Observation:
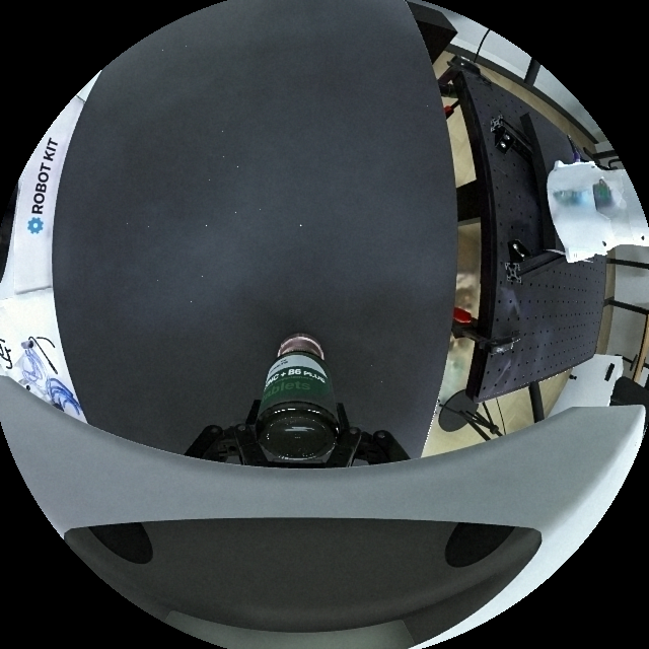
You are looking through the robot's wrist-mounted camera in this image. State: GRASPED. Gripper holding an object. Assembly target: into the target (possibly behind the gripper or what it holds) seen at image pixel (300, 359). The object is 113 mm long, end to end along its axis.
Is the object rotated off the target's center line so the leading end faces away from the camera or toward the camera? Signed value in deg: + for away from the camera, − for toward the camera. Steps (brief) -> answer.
If it were straight, the object would be seen about 23° from end-on
It's seen about 29° from end-on
Its tail end leans 29 - 23 = 6° away from the camera, so its leading end points toward the camera
So: -6

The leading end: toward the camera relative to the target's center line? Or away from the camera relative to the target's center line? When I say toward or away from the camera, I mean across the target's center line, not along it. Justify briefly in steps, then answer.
Leading end at (300, 364), target at (300, 359)
Gap along the axis ≈ 4.2 mm
Pushed straight in, it lands at (300, 362)
Its miss has a component of 3.4 px away from the camera
Scale that way ≈ 0.8 px/mm
Offset = 3.4 / 0.8 = 4.2 mm
So: Away
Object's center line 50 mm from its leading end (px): (298, 389)
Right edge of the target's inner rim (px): (321, 359)
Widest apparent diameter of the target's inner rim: 43 px
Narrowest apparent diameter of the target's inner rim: 39 px
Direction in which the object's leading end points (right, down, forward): [-0.07, -0.34, 0.94]
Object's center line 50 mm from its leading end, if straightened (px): (299, 385)
